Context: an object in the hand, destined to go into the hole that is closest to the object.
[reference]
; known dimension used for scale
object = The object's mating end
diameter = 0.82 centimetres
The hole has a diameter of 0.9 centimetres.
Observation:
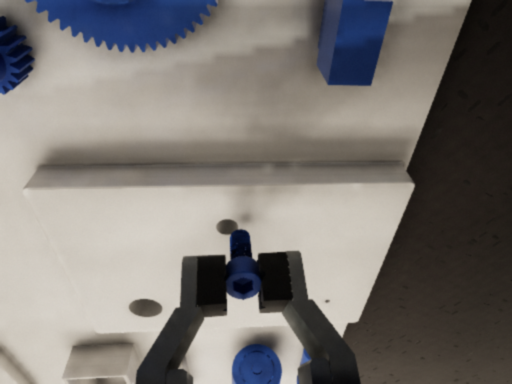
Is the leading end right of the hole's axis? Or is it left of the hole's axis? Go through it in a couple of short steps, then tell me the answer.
Leading end at (239, 236), hole at (227, 227)
Gap along the axis ≈ 5.5 mm
Pushed straight in, it lands at (239, 227)
Its miss has a component of 12.3 px right
Scale that way ≈ 2.38 px/mm
Offset = 12.3 / 2.38 = 5.2 mm
So: right
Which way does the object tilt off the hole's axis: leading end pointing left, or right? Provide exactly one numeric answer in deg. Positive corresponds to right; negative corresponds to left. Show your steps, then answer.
Leading end at (239, 236)
20 mm back along its center line: (242, 269)
If it were straight, that would be at (241, 277)
The difference has a component of 0.8 px right
At about 2.77 px/mm, that's 0.8 / 2.77 = 0.3 mm
Its rear end leans asin(0.3 / 20) = 1° that way, so its leading end points left
So: -1
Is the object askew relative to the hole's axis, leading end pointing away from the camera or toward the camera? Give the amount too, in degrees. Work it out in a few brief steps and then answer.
Leading end at (239, 236)
20 mm back along its center line: (242, 269)
If it were straight, that would be at (241, 277)
The difference has a component of 7.0 px toward the camera
At about 1.71 px/mm, that's 7.0 / 1.71 = 4.1 mm
Its rear end leans asin(4.1 / 20) = 12° that way, so its leading end points away from the camera
So: away, 12°
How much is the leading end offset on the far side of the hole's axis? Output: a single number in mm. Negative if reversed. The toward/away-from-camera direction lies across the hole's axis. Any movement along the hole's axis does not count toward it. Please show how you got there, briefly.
Leading end at (239, 236), hole at (227, 227)
Gap along the axis ≈ 5.5 mm
Pushed straight in, it lands at (239, 227)
Its miss has a component of 0.2 px away from the camera
Scale that way ≈ 1.67 px/mm
Offset = 0.2 / 1.67 = 0.1 mm
So: 0.1
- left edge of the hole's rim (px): (216, 227)
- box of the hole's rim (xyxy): [216, 219, 237, 234]
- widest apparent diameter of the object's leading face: 20 px
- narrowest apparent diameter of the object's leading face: 16 px
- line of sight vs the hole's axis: 45°
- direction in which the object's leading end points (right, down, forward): [-0.08, -0.47, 0.88]
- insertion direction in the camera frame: [-0.06, -0.64, 0.77]
